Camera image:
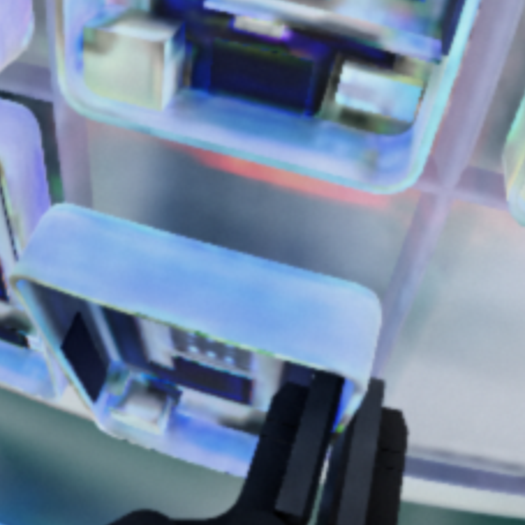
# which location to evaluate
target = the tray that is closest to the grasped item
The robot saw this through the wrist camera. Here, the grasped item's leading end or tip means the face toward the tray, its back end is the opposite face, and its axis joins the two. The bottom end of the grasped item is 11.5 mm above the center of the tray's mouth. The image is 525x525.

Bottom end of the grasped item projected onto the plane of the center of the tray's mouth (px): (226, 317)
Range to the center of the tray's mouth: 17.1 cm
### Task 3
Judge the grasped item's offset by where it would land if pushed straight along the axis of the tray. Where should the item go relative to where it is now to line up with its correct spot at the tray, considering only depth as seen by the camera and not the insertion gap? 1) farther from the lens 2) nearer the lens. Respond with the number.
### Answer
1
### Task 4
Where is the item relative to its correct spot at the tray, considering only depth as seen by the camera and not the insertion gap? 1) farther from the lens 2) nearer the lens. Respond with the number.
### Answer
2
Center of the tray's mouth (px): (223, 325)
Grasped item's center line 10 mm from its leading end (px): (202, 386)
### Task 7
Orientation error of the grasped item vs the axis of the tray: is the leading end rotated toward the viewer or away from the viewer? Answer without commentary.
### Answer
Toward
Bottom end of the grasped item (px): (214, 351)
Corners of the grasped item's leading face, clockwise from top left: (48, 190), (387, 284), (316, 440), (123, 383)
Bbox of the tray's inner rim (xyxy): [63, 105, 437, 458]
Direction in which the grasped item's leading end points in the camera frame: [0.24, -0.74, 0.62]
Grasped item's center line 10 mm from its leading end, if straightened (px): (202, 383)
